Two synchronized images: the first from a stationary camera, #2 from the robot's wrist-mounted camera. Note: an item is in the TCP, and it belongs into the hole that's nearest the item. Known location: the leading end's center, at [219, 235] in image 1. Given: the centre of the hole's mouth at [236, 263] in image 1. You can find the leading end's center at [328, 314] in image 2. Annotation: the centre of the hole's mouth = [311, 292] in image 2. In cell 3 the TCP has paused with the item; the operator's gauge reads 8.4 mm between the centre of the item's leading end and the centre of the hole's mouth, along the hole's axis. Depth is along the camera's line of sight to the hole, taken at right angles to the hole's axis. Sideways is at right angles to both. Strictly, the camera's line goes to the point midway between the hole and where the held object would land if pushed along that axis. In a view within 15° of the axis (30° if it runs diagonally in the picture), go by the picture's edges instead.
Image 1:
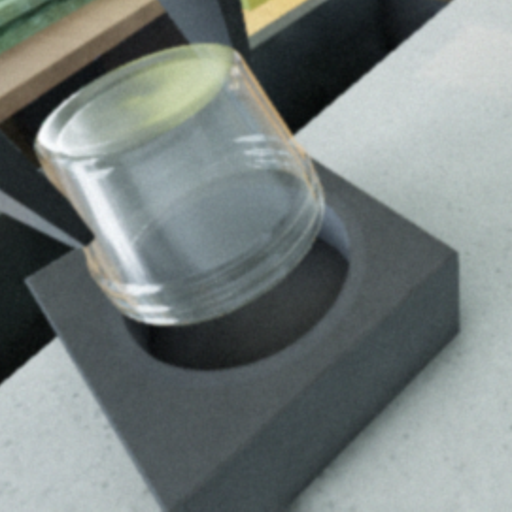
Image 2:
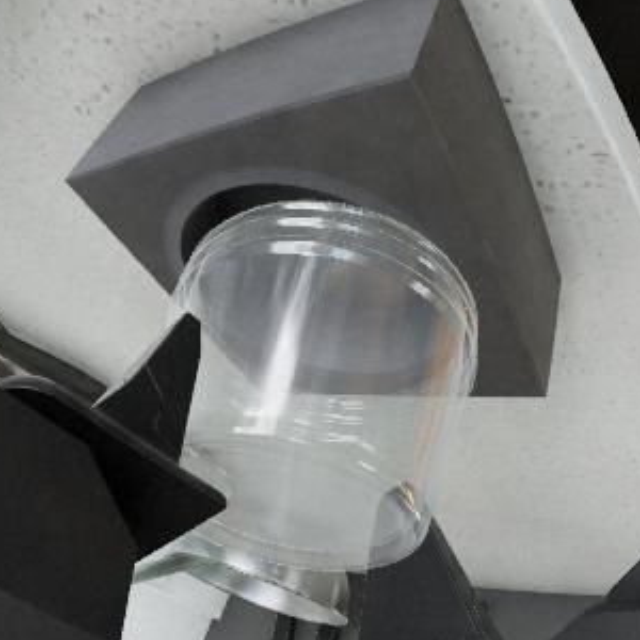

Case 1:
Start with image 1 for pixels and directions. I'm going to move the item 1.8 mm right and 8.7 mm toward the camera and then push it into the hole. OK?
Not yet. Swing the item's tail end 6° right and 8° toward the camera, pivoting on its leading end. Then make that move, and guide it straight in.
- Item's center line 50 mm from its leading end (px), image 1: [157, 127]
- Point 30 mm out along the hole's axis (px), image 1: [214, 207]
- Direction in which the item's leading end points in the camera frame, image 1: [0.28, 0.79, 0.54]
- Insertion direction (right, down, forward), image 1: [0.13, 0.76, 0.63]
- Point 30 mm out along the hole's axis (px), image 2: [276, 376]
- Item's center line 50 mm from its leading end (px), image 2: [290, 468]
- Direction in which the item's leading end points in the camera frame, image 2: [0.23, -0.75, 0.62]
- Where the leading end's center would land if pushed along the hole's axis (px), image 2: [337, 292]
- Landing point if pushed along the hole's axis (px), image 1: [225, 250]
